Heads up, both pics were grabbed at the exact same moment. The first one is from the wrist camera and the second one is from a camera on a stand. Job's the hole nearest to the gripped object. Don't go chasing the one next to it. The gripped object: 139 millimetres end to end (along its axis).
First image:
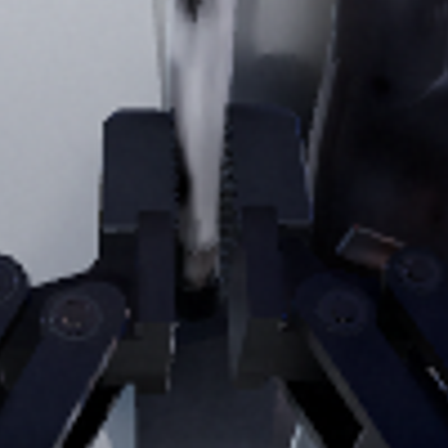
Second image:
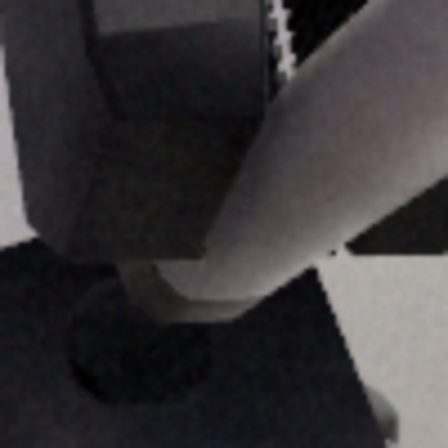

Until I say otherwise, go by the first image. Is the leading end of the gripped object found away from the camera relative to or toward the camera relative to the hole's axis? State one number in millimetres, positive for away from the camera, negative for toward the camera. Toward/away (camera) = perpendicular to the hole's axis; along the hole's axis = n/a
-3

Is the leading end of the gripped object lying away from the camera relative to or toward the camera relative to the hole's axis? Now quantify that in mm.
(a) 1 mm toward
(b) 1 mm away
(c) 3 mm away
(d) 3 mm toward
d

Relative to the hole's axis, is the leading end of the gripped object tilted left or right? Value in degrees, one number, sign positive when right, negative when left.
0

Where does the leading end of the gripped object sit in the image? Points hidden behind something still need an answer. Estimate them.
[190, 275]

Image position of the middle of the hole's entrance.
[193, 299]

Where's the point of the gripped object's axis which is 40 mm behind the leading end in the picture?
[200, 26]

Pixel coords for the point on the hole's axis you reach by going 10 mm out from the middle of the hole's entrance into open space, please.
[195, 249]

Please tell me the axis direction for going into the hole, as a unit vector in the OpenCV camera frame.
[-0.02, 0.79, 0.62]

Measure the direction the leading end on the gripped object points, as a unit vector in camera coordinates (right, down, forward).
[-0.02, 0.79, 0.61]

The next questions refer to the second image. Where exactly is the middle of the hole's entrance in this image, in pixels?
[137, 342]

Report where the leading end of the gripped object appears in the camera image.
[182, 268]

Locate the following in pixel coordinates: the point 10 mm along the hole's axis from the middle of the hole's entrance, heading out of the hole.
[182, 310]

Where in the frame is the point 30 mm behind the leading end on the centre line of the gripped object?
[362, 127]

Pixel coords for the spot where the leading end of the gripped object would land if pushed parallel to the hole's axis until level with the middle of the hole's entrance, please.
[148, 295]

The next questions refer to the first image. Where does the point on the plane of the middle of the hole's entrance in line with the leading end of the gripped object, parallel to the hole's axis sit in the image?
[189, 314]
